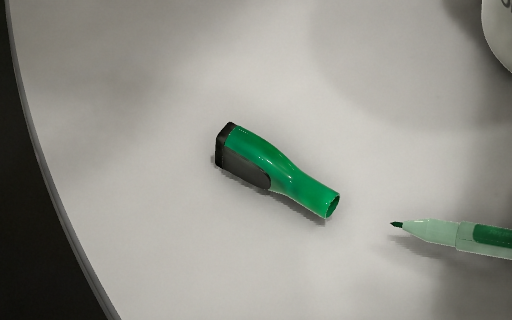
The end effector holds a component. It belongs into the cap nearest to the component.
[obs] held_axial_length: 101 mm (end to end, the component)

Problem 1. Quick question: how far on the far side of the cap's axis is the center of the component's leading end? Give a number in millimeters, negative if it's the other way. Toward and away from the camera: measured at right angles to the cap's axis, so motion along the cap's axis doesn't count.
-2
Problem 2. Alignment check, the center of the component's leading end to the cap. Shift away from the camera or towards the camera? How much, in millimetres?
2 mm away
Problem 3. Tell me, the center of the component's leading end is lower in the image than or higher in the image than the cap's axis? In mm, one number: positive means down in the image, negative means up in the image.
-5
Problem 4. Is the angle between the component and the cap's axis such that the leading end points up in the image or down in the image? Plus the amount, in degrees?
20° down
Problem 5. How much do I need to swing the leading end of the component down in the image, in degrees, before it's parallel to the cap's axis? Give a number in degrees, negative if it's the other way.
-20
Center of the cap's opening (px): x=332, y=206
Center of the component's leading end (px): x=389, y=223
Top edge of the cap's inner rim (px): x=339, y=195
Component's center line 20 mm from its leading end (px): x=445, y=232
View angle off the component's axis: 78°
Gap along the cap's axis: 21 mm
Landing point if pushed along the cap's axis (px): x=338, y=193
